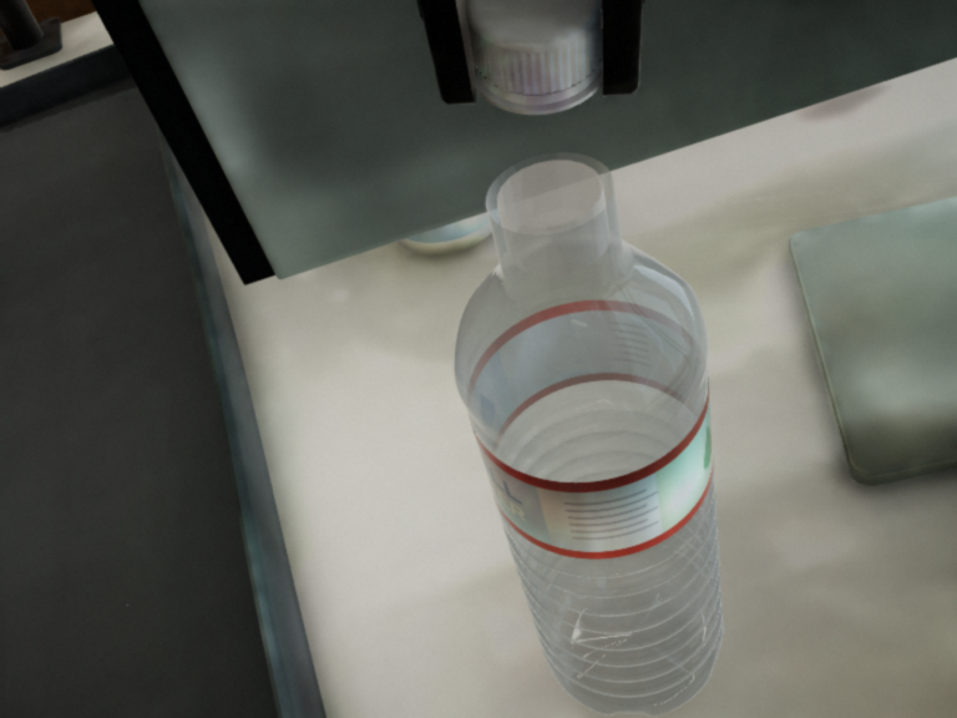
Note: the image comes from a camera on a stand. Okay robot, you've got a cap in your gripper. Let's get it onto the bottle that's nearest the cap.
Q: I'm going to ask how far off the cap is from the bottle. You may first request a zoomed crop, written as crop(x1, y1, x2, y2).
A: crop(380, 0, 740, 360)
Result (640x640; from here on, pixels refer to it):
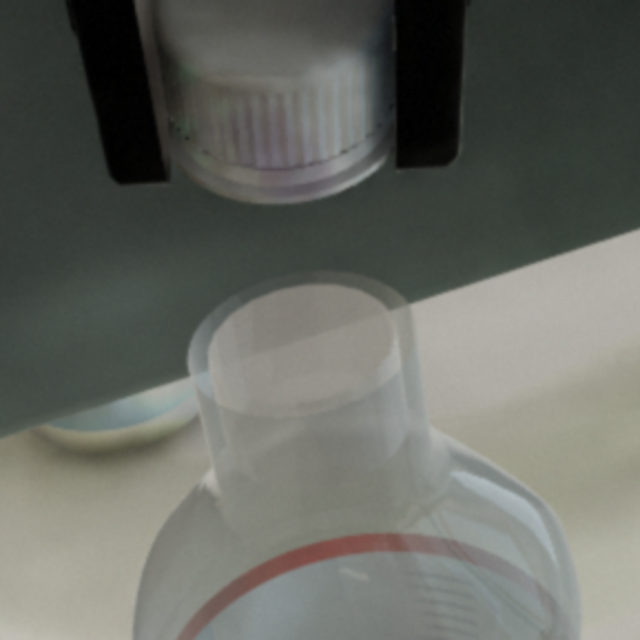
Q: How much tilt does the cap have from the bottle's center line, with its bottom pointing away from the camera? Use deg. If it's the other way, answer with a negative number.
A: 13
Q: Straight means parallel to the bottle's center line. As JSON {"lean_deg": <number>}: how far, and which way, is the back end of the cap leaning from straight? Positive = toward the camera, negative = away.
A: {"lean_deg": 13}
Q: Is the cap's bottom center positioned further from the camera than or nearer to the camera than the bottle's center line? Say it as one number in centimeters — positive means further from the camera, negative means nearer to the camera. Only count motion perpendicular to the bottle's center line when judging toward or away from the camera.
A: 0.7
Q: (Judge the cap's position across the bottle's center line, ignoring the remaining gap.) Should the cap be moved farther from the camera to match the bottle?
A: No
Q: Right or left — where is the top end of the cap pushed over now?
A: It is pushed over to the right.
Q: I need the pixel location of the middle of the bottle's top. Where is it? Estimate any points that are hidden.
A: (300, 341)
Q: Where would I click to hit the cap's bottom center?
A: (284, 114)
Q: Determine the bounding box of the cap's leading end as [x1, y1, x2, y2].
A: [159, 27, 410, 207]
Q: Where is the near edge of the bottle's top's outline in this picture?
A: (311, 401)
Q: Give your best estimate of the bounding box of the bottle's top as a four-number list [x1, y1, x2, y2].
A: [207, 283, 395, 403]
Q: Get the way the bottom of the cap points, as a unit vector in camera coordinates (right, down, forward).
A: [0.11, 0.51, 0.85]
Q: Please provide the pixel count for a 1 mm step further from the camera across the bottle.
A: 5.3
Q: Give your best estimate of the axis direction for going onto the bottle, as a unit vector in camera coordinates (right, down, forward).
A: [0.20, 0.68, 0.71]
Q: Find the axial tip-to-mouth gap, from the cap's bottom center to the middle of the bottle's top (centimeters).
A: 2.5 cm
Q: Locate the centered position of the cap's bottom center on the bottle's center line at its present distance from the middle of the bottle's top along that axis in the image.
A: (265, 154)
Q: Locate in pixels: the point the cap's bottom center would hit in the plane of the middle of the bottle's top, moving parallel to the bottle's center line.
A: (317, 300)
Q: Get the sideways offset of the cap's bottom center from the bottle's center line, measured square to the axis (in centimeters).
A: 0.8 cm
